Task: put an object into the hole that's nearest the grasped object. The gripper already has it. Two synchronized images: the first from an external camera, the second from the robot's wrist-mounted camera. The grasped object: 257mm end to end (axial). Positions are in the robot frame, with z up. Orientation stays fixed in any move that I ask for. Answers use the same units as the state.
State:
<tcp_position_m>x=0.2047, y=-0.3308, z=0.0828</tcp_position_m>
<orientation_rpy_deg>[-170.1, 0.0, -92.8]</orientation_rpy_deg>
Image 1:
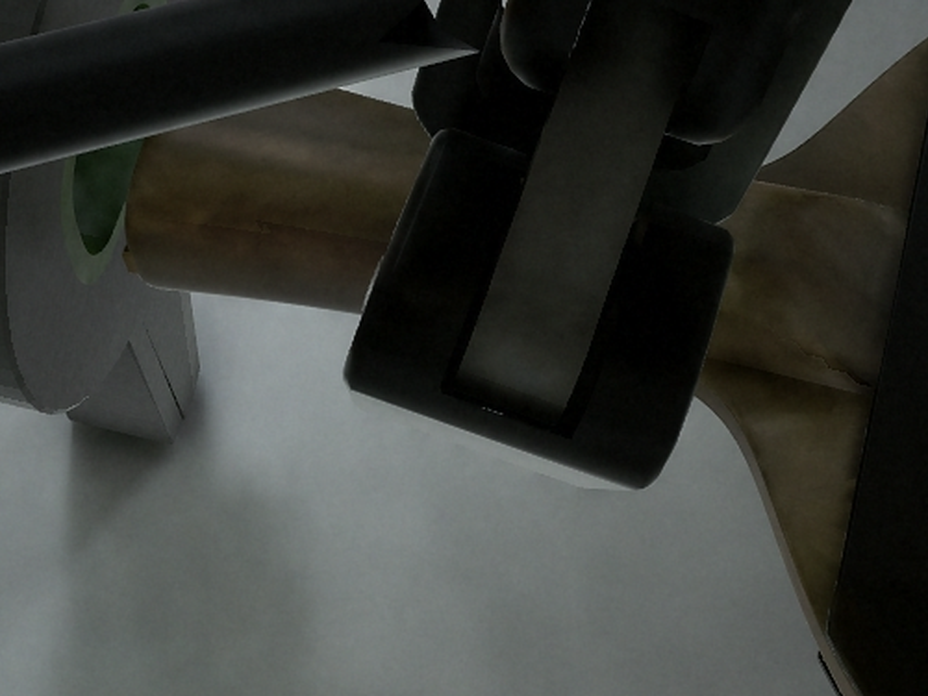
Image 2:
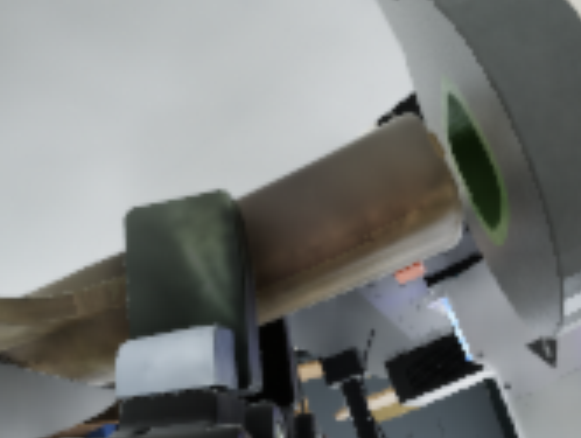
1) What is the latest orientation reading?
[-170.1, 0.0, -92.8]

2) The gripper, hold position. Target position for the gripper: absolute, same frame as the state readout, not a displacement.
x=0.2047, y=-0.3308, z=0.0828
